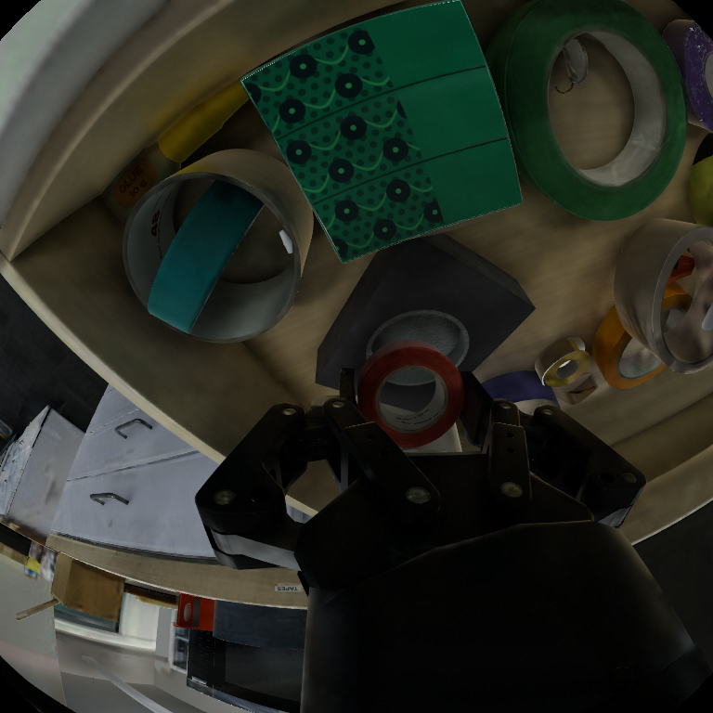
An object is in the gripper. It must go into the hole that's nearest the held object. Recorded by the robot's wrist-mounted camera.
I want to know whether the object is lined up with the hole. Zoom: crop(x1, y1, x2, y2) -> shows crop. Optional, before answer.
crop(250, 260, 480, 490)
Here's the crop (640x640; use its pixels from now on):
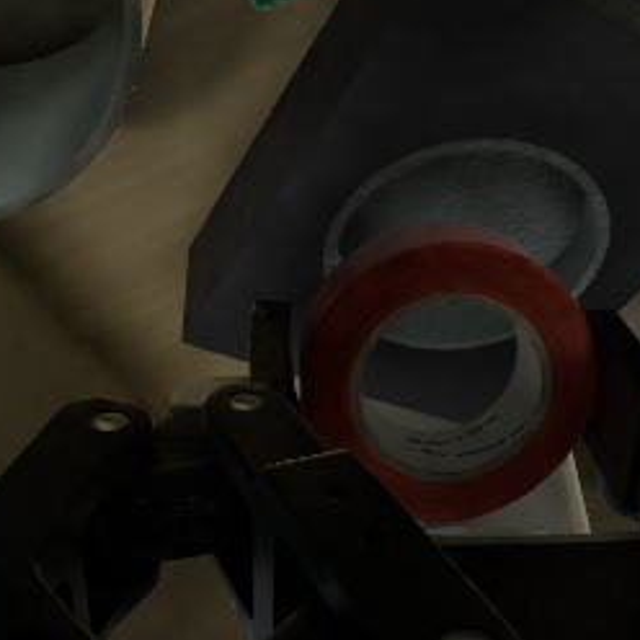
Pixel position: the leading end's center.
[436, 355]
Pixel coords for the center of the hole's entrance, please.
[469, 255]
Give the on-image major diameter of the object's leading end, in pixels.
274
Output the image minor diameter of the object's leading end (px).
251
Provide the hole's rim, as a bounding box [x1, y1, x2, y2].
[334, 149, 598, 342]
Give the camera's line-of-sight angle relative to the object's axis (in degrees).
22
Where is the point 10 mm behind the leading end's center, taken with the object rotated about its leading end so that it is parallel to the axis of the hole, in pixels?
[443, 396]
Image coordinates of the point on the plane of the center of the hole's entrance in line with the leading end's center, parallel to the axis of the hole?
[425, 285]
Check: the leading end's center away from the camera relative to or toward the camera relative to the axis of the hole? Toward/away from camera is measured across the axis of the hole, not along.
Away
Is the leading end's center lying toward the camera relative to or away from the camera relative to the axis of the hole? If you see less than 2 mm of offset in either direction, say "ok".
Away
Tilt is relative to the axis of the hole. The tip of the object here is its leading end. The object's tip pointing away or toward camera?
away
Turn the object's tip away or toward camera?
toward
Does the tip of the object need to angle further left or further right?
Further right
